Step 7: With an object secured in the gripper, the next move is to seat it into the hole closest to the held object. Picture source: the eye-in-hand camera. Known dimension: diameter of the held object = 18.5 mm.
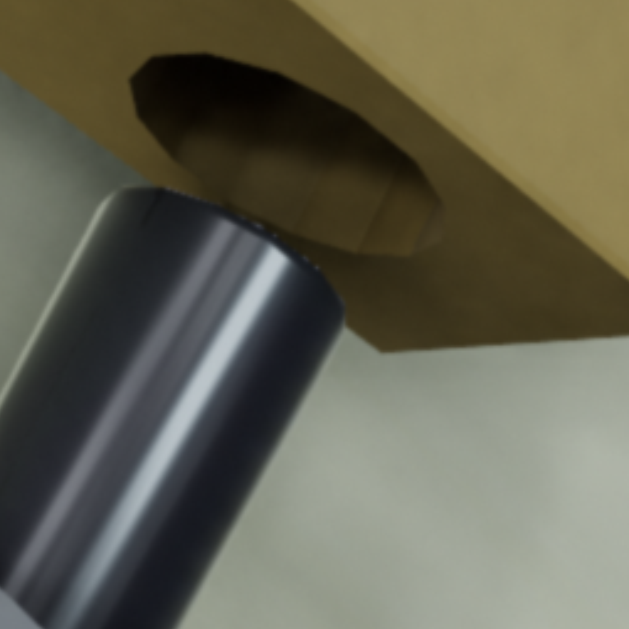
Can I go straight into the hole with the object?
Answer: Not yet. Move the object 5.8 mm to the near side. Then guide it straight in.
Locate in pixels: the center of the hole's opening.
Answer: x=285, y=160
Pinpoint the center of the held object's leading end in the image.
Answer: x=227, y=260
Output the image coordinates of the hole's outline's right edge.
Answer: x=441, y=241
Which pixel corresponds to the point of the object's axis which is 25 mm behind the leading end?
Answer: x=51, y=587
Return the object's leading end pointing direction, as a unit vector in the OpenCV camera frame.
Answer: [0.45, -0.85, 0.28]
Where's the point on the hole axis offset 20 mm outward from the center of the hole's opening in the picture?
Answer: x=148, y=423
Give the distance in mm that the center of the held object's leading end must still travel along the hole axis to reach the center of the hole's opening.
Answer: 6.0 mm
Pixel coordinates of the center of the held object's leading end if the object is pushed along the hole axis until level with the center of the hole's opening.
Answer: x=265, y=187
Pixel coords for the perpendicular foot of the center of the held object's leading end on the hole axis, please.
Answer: x=246, y=235
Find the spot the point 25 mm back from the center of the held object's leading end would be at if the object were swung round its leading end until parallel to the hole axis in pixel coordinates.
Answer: x=55, y=589
